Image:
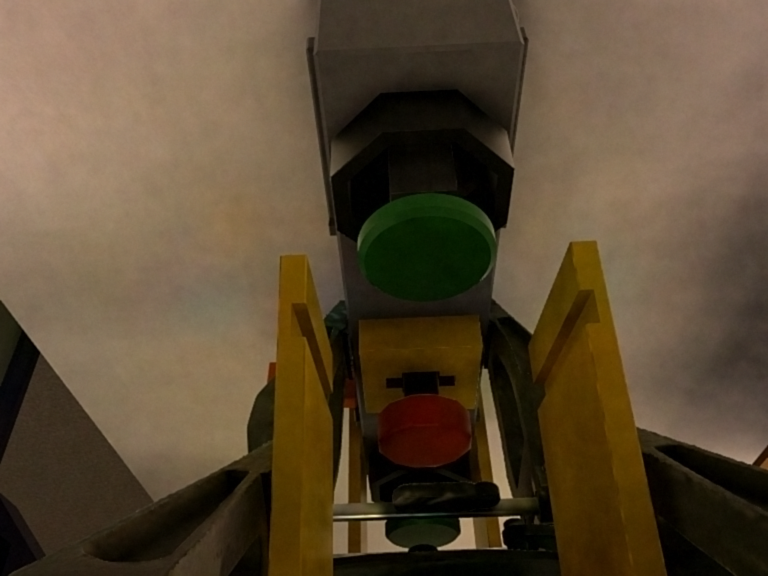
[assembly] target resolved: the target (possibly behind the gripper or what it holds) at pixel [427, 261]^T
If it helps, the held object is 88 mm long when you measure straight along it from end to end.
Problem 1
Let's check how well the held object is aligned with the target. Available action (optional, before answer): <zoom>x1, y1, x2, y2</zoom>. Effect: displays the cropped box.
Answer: <zoom>230, 106, 700, 576</zoom>
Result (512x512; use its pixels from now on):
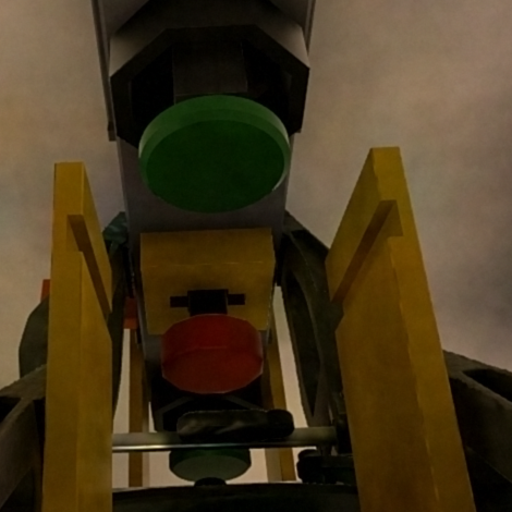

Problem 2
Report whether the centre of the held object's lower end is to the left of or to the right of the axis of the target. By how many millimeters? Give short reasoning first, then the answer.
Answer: Leading end at (221, 217), target at (214, 169)
Gap along the axis ≈ 12.6 mm
Pushed straight on, it lands at (217, 170)
Its miss has a component of 2.3 px right
Scale that way ≈ 4.76 px/mm
Offset = 2.3 / 4.76 = 0.5 mm
So: 0.5 mm right

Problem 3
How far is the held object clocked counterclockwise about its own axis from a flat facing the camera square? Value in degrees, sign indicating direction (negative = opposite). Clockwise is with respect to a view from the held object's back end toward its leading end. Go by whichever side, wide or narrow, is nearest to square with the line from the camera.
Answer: -4

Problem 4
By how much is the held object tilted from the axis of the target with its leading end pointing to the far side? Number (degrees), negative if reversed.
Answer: -13
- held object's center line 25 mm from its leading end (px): (231, 339)
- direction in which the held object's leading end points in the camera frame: [-0.04, -0.89, 0.46]
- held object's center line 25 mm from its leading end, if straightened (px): (231, 327)
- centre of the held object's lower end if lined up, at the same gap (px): (219, 216)
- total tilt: 13 deg
